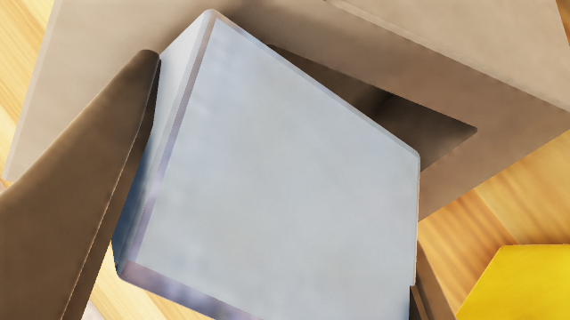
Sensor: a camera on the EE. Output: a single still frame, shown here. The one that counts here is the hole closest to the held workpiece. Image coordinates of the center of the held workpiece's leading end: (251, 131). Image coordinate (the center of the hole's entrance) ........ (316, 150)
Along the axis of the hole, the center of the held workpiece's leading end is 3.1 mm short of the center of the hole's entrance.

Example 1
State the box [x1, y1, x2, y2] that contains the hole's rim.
[171, 41, 481, 222]

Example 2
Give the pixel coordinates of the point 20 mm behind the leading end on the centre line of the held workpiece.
(210, 285)

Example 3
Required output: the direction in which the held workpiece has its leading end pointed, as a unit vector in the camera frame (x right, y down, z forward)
[0.18, -0.82, 0.55]

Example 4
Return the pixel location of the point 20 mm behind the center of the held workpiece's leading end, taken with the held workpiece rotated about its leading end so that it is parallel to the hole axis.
(239, 289)

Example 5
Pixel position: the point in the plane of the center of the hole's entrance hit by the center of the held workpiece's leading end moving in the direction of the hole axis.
(252, 111)

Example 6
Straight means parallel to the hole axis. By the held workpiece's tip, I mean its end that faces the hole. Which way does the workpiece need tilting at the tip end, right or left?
Left

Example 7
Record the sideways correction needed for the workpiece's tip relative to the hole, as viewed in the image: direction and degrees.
Left, 9°

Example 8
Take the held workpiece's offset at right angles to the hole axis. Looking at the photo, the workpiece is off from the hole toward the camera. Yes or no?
Yes

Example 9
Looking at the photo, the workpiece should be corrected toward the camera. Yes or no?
No

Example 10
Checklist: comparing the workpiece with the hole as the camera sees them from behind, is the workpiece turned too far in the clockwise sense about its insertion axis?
Yes

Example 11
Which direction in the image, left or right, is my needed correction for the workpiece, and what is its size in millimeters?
Right, 8.4 mm

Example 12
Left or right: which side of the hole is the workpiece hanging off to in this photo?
left

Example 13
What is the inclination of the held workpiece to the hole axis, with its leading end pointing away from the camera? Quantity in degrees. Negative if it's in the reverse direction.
0
